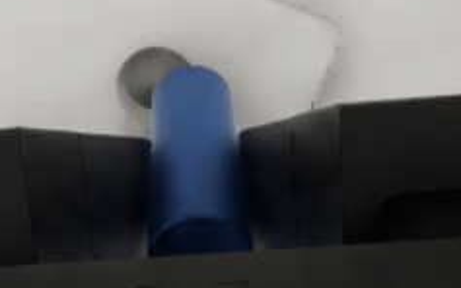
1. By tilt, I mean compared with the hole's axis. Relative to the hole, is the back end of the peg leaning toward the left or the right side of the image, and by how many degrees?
Toward the right side, 2 degrees
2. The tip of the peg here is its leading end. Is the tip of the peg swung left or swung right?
It's swung left.
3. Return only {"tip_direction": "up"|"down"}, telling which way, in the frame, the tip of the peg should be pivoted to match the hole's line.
{"tip_direction": "down"}
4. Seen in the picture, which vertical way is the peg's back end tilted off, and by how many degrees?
Down, 15°
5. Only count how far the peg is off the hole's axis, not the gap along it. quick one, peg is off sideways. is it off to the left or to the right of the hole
to the right
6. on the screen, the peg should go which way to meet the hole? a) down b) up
b
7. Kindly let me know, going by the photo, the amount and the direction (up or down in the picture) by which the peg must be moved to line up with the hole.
Up, 1 mm
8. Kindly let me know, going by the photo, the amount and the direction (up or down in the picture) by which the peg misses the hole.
Down, 1 mm
